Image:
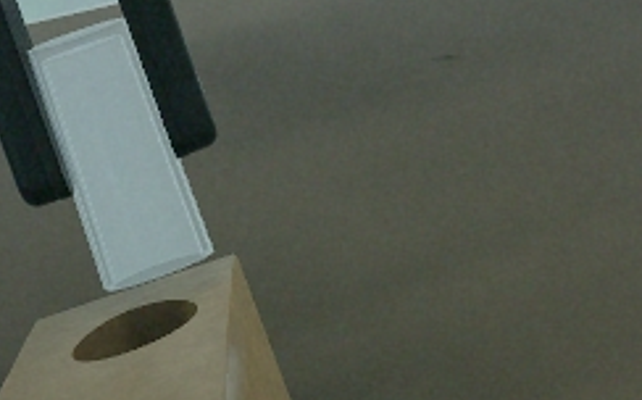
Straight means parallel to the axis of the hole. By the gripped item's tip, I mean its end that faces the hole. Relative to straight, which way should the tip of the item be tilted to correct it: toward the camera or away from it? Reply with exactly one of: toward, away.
away
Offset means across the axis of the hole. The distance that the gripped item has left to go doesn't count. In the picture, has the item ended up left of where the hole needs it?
No
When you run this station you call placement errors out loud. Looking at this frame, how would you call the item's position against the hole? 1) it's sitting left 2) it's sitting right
2
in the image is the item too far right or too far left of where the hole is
too far right
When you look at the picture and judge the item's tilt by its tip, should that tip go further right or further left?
The tip should go further right.
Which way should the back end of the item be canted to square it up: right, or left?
It should be canted left.
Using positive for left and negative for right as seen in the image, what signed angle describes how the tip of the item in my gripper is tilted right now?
2°
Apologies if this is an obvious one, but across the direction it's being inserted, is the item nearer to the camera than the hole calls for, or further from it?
further
